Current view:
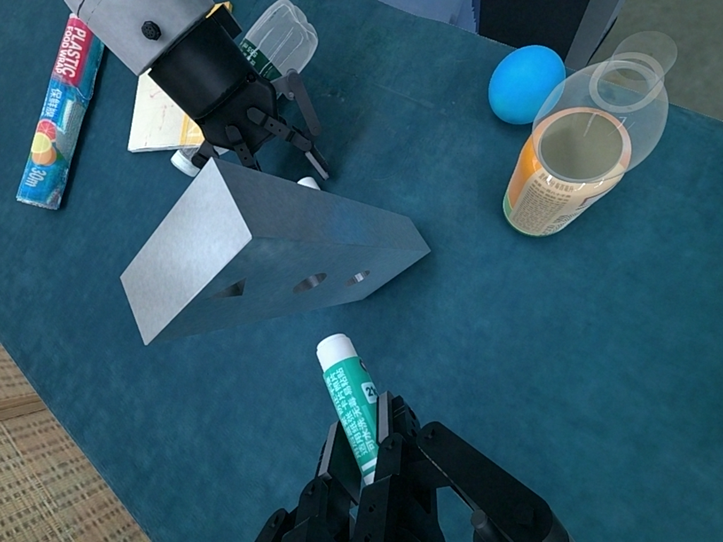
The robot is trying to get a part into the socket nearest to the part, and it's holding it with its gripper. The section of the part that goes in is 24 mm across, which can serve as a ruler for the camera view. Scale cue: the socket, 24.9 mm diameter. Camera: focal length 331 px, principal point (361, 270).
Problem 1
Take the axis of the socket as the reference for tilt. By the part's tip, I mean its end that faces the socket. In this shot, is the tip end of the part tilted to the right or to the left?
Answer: It's tilted to the right.
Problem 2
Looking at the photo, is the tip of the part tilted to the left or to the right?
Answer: To the right.
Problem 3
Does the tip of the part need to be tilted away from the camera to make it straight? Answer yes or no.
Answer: no
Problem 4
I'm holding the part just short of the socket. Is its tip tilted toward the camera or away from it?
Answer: Away from the camera.
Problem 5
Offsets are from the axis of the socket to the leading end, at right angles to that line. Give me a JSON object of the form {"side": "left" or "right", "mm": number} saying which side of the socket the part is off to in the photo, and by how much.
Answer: {"side": "left", "mm": 5.1}
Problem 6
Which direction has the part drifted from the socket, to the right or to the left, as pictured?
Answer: It has drifted to the left.
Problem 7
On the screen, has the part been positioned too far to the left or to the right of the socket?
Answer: It has been positioned too far to the left.
